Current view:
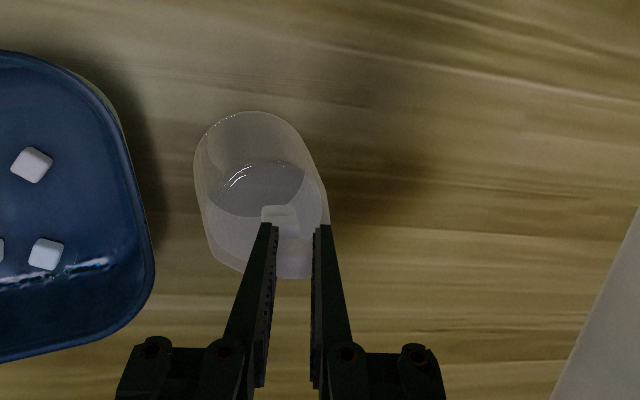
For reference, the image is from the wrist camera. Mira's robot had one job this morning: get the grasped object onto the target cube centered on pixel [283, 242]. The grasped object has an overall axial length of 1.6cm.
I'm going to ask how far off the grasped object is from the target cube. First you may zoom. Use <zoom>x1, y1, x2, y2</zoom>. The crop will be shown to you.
<zoom>240, 190, 340, 290</zoom>
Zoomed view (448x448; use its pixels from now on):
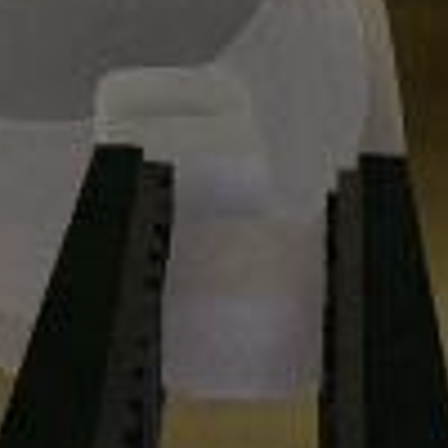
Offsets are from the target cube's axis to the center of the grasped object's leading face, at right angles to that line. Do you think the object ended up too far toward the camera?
No
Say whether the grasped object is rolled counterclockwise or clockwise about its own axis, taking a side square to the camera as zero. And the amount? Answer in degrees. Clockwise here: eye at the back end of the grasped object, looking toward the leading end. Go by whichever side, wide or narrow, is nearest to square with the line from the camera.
2° counterclockwise
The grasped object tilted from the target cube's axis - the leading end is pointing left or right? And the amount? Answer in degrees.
12° right
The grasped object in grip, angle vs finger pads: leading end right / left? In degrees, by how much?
0°
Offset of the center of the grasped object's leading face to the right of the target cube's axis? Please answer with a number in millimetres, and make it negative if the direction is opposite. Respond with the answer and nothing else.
4
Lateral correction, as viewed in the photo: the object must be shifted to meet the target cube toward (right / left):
Left
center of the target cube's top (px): [194, 233]
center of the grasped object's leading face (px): [248, 264]
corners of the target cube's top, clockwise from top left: [121, 170], [268, 162], [264, 293], [120, 304]
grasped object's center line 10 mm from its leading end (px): [244, 317]
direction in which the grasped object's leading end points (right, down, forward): [-0.01, -0.41, 0.91]
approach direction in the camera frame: [-0.23, -0.37, 0.90]
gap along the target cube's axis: 3 mm
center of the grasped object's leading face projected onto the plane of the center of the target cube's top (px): [242, 249]
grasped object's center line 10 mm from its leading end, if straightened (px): [266, 313]
